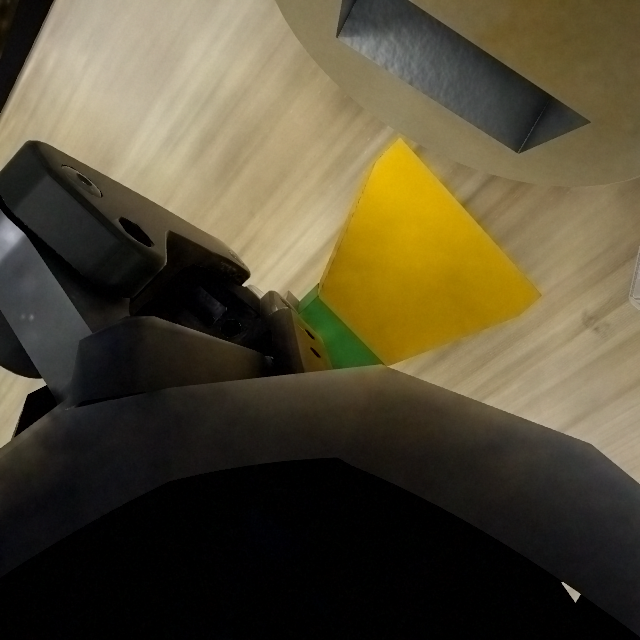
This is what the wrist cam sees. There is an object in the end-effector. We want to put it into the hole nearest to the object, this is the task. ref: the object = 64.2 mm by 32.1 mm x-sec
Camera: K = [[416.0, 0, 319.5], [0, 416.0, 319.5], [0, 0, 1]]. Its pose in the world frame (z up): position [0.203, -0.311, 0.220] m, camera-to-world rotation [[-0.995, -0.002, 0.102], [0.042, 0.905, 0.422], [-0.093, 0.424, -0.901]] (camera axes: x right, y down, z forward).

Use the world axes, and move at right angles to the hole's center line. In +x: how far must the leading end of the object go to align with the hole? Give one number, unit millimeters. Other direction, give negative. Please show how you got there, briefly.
Move right ≈ -22.8 mm, along [-0.87, 0.45, 0.20]
Move away from the camera ≈ -28.5 mm, along [-0.03, 0.36, -0.93]
x: -22.8 × -0.87 + -28.5 × -0.03 = 20.7 mm
Answer: 20.7
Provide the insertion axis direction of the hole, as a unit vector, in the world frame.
[-0.49, -0.82, -0.30]
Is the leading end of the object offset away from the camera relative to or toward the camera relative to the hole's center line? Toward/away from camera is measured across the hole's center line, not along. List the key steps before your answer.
Leading end at x=457, y=220, hole at x=449, y=75
Gap along the axis ≈ 24.6 mm
Pushed straight in, it lands at x=496, y=151
Its miss has a component of 46.4 px away from the camera
Scale that way ≈ 1.63 px/mm
Offset = 46.4 / 1.63 = 28.5 mm
Answer: Away
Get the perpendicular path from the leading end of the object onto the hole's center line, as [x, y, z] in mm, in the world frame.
[20.8, -20.5, 21.9]
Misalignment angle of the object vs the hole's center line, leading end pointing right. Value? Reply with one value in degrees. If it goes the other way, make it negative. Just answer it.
16
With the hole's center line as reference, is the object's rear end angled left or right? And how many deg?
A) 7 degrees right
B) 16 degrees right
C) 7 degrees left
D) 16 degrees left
D
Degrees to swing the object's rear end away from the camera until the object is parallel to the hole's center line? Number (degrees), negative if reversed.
-1
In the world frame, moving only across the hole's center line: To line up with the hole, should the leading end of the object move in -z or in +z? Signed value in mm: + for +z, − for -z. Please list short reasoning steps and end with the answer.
Move right ≈ -22.8 mm, along [-0.87, 0.45, 0.20]
Move away from the camera ≈ -28.5 mm, along [-0.03, 0.36, -0.93]
z: -22.8 × 0.2 + -28.5 × -0.93 = 21.9 mm
Answer: 21.9
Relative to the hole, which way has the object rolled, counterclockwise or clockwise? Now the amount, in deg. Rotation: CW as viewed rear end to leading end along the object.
Counterclockwise, 1 degree
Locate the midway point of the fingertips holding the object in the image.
x=308, y=348
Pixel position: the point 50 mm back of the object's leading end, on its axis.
x=348, y=324
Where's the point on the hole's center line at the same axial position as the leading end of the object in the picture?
x=401, y=161
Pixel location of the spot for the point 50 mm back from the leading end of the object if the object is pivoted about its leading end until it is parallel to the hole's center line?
x=381, y=349
